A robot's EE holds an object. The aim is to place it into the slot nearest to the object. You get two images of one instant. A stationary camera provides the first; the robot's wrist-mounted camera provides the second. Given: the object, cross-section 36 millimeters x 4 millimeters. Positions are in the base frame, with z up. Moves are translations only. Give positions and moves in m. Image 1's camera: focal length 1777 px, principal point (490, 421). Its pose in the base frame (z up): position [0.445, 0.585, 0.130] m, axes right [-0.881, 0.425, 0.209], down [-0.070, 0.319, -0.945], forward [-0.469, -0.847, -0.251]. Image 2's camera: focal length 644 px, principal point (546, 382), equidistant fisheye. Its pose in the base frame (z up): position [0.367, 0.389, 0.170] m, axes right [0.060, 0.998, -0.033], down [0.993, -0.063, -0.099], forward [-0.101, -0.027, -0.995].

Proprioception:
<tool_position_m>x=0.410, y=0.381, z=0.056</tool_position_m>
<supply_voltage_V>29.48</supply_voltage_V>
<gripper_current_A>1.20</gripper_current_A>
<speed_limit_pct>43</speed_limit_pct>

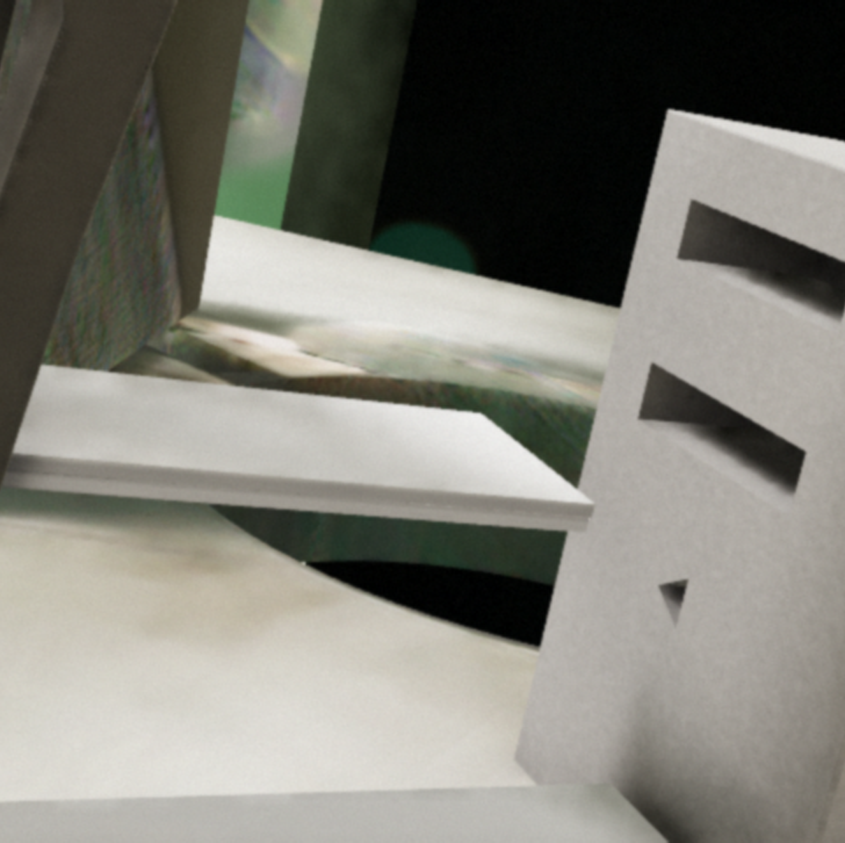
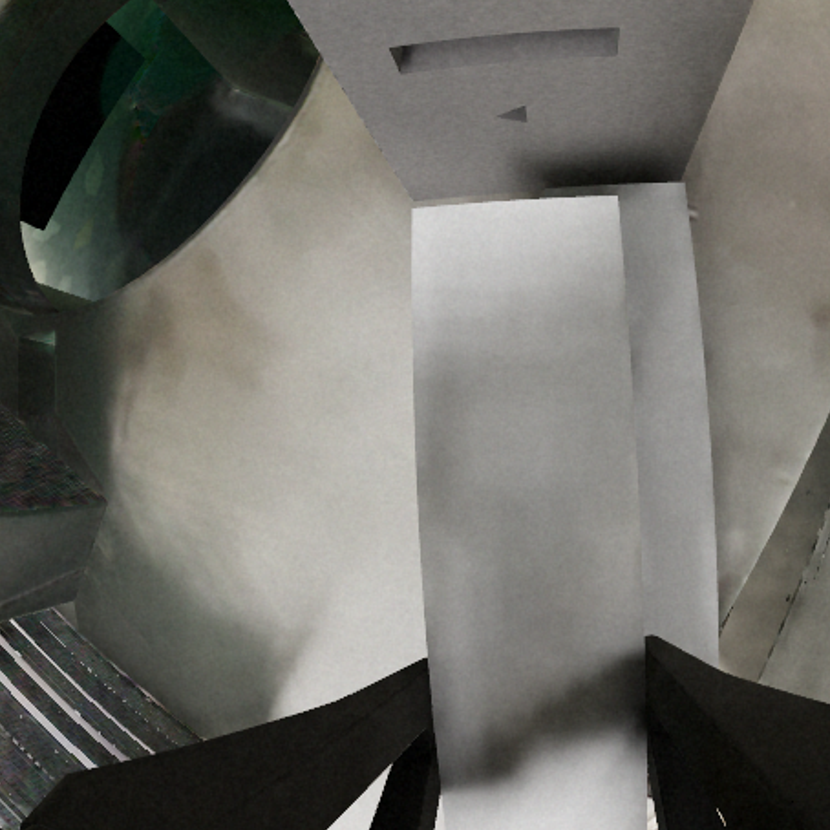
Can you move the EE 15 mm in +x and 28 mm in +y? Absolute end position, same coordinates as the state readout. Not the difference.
x=0.425, y=0.409, z=0.056
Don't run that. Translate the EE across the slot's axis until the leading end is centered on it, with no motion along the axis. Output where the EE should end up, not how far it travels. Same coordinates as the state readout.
x=0.410, y=0.381, z=0.063
